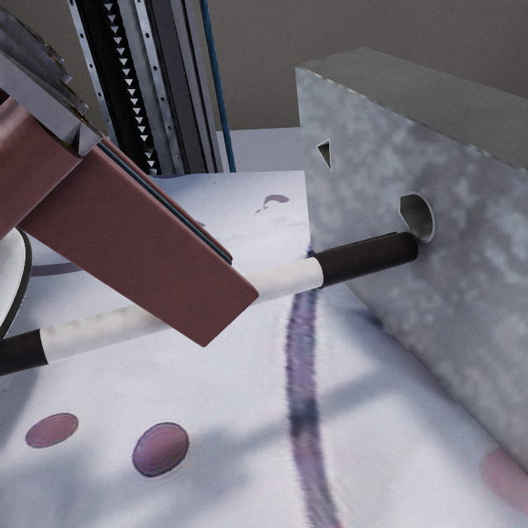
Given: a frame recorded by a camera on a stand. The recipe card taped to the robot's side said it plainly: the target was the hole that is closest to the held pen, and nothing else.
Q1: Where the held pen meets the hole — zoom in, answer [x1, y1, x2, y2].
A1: [280, 140, 490, 350]
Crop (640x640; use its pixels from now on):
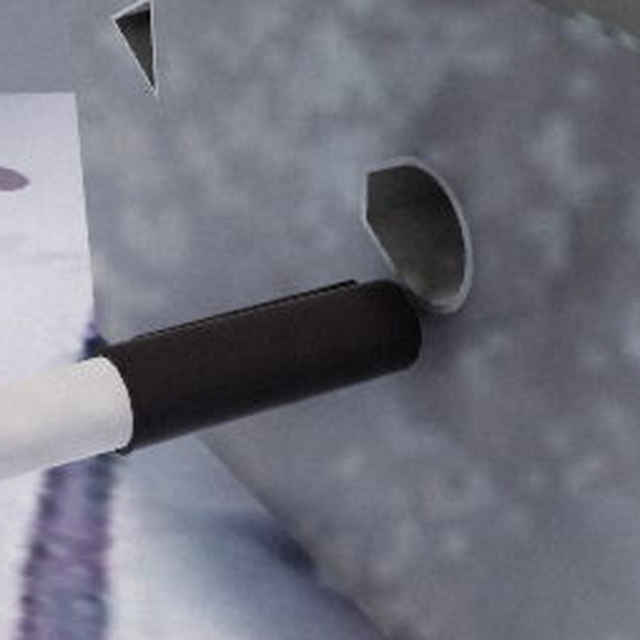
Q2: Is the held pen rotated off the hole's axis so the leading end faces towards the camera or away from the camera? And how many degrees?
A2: Away, 4 degrees
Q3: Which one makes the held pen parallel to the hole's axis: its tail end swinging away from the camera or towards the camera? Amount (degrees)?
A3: Away, 4 degrees
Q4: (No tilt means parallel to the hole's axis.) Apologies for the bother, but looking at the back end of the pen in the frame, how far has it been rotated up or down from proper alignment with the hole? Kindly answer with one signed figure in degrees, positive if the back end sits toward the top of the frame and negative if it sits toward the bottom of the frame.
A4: +4°
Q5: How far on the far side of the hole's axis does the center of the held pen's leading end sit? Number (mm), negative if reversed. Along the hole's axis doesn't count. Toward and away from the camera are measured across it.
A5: 6.8
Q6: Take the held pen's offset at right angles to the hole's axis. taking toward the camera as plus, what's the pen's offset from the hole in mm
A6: -6.8 mm
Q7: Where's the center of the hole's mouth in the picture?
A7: [414, 230]
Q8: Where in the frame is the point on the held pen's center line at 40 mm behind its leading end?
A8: [51, 411]
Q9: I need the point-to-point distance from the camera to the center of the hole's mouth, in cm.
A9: 17.1 cm
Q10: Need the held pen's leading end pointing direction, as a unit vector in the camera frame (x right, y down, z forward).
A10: [0.92, -0.24, 0.31]
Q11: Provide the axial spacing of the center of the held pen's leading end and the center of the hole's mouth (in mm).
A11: 2.0 mm
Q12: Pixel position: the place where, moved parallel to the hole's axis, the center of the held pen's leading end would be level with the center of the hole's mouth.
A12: [407, 312]
